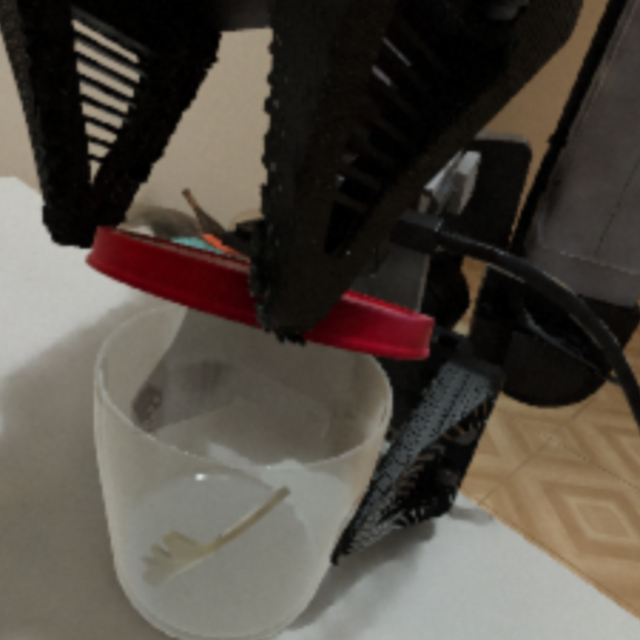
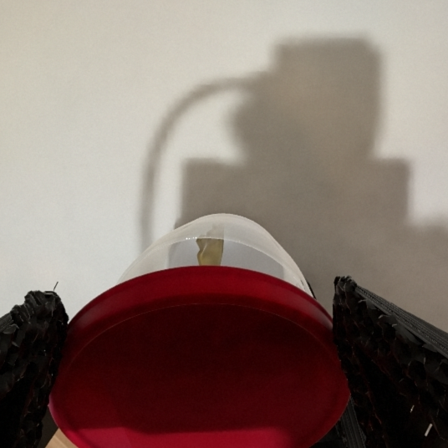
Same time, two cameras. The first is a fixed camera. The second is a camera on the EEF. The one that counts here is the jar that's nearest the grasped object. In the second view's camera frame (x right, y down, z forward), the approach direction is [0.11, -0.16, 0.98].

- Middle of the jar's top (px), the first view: (247, 364)
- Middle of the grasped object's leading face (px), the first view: (258, 304)
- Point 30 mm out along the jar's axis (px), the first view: (261, 275)
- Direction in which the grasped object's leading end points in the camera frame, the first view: [-0.27, 0.95, 0.15]
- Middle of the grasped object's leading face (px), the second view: (202, 377)
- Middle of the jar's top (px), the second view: (209, 344)
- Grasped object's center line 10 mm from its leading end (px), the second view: (202, 406)
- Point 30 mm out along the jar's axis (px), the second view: (199, 395)
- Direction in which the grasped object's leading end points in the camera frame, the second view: [-0.05, -0.47, 0.88]
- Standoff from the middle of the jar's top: 21 mm
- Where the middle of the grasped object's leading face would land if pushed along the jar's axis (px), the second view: (208, 344)
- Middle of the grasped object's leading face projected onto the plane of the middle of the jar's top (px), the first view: (249, 364)

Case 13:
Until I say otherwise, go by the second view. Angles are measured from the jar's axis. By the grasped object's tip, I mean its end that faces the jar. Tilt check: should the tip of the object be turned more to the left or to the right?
right

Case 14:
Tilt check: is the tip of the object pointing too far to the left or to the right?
left

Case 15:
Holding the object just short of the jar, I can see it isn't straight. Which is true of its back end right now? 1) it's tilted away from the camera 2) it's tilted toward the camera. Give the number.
1

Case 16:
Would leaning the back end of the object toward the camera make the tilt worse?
No

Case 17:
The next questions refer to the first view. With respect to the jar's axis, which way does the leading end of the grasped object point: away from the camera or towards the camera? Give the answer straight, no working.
Towards

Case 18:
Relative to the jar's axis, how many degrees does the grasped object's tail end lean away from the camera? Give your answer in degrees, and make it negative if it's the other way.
20

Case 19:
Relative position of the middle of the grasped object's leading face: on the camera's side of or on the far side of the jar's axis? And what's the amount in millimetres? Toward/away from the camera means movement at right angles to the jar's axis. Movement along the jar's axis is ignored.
0 mm

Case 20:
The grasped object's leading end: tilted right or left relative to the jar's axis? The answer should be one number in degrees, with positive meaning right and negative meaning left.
-7

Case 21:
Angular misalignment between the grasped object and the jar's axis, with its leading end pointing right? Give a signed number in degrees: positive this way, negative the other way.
-7
